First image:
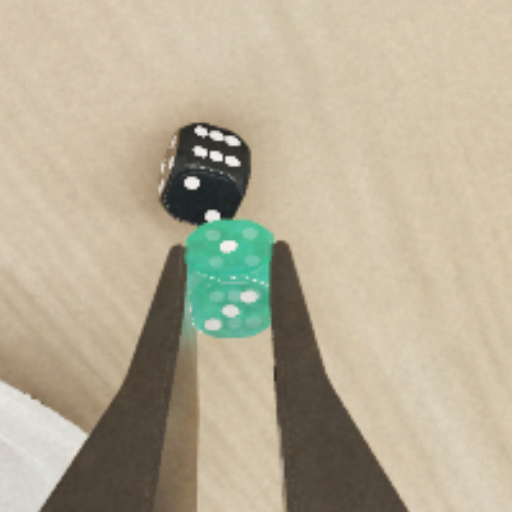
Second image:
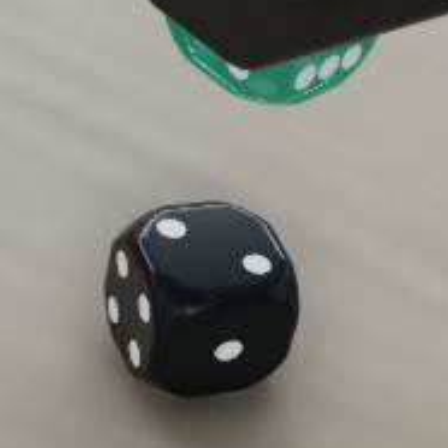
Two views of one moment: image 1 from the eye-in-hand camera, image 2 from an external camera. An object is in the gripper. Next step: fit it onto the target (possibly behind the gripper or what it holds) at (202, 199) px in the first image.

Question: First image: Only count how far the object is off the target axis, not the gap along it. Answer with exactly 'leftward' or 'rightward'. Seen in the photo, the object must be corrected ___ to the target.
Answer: leftward
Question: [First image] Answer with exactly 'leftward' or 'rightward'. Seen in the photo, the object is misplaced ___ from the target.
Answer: rightward
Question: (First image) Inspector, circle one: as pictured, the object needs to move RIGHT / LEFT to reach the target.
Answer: Left
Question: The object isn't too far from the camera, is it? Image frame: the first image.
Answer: No, it isn't.
